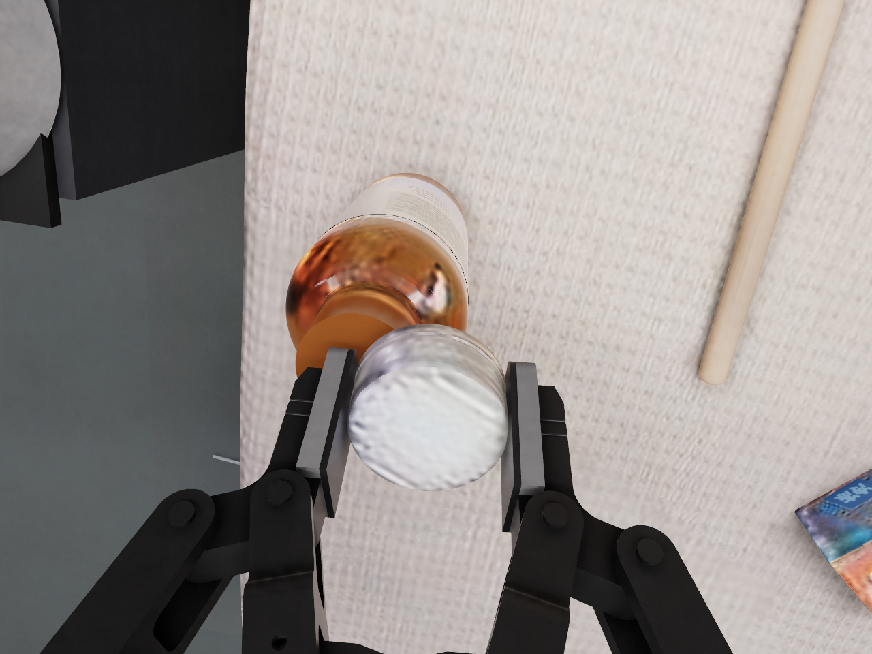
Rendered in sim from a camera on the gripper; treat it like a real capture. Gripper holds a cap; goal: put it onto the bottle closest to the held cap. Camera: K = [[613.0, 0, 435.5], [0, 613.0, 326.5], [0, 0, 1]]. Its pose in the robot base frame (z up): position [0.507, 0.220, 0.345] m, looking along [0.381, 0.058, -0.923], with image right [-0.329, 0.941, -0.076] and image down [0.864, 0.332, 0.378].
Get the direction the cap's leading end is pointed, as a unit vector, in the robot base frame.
[-0.11, -0.06, -0.99]
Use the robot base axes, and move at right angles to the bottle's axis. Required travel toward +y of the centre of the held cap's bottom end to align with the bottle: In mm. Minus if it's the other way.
-20.9
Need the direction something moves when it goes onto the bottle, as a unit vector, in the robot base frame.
[0.00, 0.00, -1.00]
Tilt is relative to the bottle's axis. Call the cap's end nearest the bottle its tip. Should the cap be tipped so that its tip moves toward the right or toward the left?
Its tip should move toward the right.
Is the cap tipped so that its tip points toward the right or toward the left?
Its tip points toward the left.
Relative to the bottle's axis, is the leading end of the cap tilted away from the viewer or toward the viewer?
toward
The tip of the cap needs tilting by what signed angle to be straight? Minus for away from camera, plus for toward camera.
-7°
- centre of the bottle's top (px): (355, 370)
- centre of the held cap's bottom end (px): (430, 389)
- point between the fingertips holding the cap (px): (429, 392)
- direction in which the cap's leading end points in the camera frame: [0.06, -0.49, 0.87]
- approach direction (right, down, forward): [0.08, -0.38, 0.92]
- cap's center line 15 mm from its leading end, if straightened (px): (424, 417)
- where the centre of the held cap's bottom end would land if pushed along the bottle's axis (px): (431, 380)
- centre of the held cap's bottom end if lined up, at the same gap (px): (351, 378)
